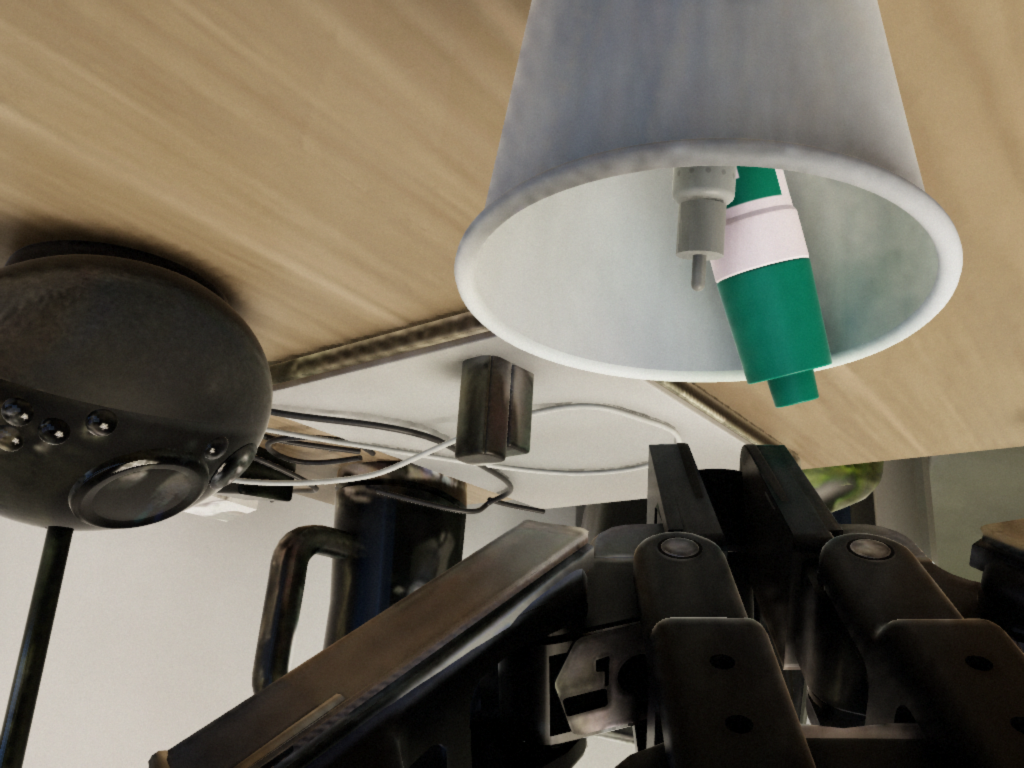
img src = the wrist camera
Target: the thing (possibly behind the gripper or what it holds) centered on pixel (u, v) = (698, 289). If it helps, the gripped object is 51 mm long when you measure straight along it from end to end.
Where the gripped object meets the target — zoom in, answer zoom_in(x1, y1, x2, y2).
zoom_in(520, 230, 820, 530)
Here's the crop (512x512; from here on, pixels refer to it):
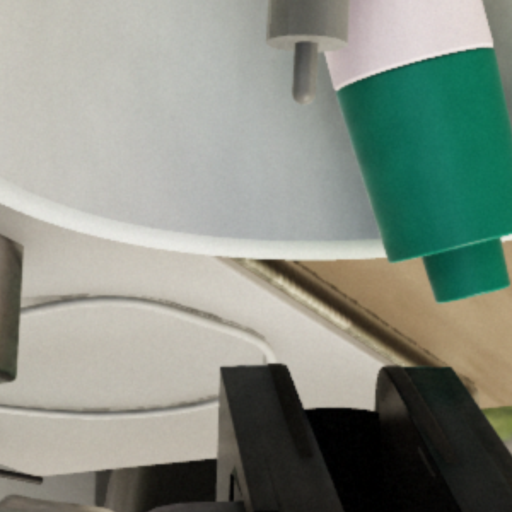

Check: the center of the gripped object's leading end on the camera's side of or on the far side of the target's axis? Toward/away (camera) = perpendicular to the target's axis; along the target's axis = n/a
Far side

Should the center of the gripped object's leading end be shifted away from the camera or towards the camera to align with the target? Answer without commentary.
Towards

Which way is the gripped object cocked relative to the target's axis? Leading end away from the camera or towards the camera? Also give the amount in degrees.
2.4° towards

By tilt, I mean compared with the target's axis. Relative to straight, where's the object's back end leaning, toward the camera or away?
It's leaning away from the camera.

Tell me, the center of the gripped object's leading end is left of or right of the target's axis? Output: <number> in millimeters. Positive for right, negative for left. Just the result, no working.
1.8

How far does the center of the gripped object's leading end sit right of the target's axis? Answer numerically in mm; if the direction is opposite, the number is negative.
1.8

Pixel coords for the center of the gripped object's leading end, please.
(325, 420)

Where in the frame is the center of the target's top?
(304, 102)

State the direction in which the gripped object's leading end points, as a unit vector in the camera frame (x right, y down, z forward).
[0.01, -0.95, 0.31]

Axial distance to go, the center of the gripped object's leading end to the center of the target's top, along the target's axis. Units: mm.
35.0 mm

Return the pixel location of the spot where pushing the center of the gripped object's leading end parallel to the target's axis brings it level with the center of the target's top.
(321, 118)

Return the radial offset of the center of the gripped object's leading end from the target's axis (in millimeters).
4.6
